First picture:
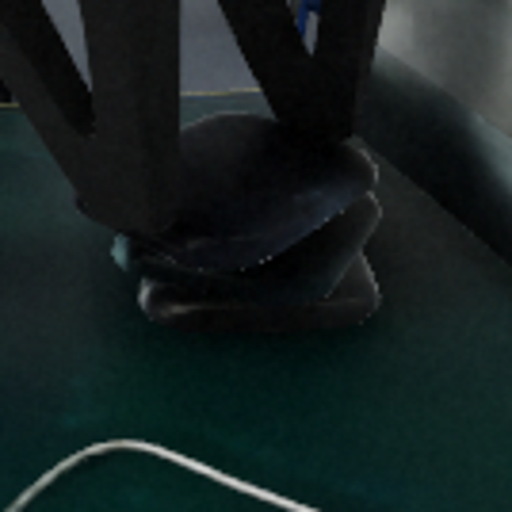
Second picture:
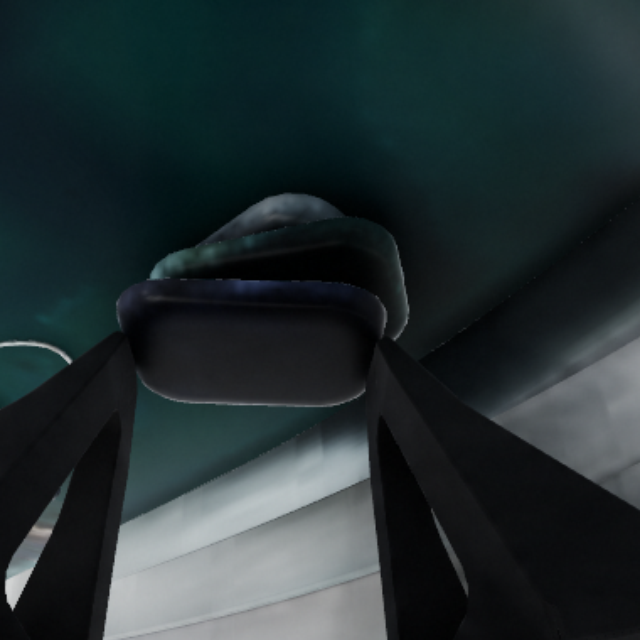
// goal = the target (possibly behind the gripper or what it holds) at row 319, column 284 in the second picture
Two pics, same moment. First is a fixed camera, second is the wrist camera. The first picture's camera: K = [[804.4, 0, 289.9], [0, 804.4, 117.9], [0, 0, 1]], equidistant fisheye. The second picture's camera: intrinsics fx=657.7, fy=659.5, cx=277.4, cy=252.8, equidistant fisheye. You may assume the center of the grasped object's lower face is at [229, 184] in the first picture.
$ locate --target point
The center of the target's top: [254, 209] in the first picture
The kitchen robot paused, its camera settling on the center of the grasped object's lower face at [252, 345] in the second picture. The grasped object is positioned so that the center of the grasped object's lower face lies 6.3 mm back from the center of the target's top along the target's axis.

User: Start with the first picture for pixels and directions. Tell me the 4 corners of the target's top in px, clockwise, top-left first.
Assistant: [102, 238], [216, 154], [383, 182], [308, 285]
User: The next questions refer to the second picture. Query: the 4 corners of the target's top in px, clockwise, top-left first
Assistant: [142, 282], [383, 232], [407, 349], [209, 383]
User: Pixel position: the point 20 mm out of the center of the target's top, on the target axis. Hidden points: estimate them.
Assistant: [288, 412]
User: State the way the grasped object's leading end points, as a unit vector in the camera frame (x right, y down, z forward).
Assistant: [0.03, -0.76, 0.65]
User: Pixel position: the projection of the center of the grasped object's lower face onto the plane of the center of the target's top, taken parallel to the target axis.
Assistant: [251, 317]
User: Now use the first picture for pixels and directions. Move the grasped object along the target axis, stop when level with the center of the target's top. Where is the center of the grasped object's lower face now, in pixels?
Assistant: [229, 219]
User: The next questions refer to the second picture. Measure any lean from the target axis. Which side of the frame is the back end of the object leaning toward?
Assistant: Left
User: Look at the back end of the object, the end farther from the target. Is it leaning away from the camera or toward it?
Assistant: Away
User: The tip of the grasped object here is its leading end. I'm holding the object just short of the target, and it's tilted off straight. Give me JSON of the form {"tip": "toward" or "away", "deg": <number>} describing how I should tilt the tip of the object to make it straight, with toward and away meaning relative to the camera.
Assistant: {"tip": "away", "deg": 3}
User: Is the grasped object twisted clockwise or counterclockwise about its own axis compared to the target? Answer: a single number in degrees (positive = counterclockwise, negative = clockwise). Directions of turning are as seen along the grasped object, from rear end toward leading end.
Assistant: -15
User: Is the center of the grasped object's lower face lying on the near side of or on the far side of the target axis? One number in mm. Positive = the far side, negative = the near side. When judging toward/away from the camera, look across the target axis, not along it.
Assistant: -1
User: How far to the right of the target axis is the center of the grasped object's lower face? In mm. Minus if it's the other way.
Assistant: -6
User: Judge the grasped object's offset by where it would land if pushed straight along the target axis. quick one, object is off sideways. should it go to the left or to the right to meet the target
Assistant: to the right
